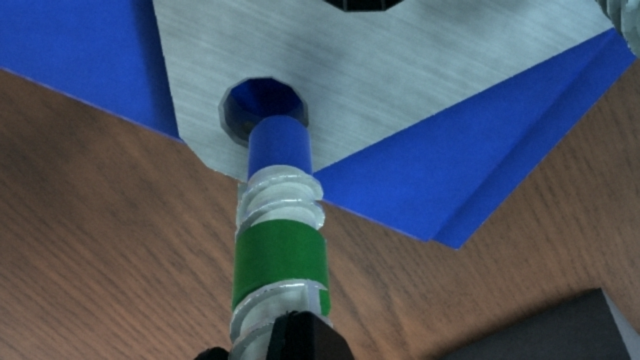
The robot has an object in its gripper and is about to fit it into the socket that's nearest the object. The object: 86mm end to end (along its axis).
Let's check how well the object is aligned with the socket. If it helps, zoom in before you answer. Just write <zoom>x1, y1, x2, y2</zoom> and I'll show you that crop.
<zoom>120, 20, 420, 320</zoom>
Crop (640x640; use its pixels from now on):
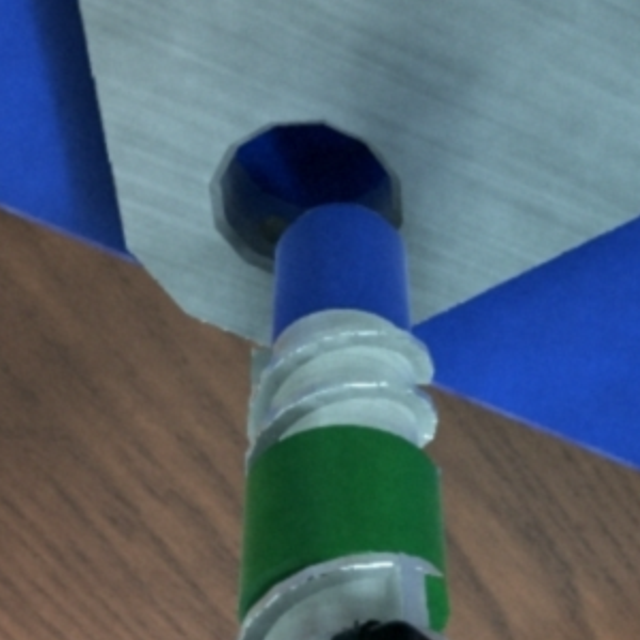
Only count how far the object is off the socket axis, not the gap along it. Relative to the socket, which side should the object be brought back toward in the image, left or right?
Left
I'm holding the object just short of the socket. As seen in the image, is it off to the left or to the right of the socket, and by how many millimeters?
To the right, 5 mm
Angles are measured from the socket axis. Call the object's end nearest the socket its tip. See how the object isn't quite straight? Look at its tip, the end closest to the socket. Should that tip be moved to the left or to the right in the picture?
Right
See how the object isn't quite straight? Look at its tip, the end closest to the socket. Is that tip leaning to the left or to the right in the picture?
Left
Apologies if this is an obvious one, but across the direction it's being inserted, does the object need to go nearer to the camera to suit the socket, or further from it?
nearer
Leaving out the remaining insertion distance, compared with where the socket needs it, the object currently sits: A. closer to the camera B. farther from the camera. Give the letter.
B
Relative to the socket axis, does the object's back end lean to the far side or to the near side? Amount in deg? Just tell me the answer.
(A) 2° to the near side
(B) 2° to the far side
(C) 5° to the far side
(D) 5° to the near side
C
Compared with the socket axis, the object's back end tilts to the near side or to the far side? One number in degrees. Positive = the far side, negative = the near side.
5
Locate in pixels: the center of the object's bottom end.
[341, 242]
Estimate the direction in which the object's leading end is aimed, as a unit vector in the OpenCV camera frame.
[-0.05, -0.70, 0.72]
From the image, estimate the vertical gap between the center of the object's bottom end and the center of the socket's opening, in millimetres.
3 mm
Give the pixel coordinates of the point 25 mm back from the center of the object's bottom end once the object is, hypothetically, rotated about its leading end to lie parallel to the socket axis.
[329, 375]
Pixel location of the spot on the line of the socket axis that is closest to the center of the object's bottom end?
[304, 217]
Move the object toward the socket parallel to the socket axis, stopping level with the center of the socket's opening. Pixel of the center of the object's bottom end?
[342, 229]
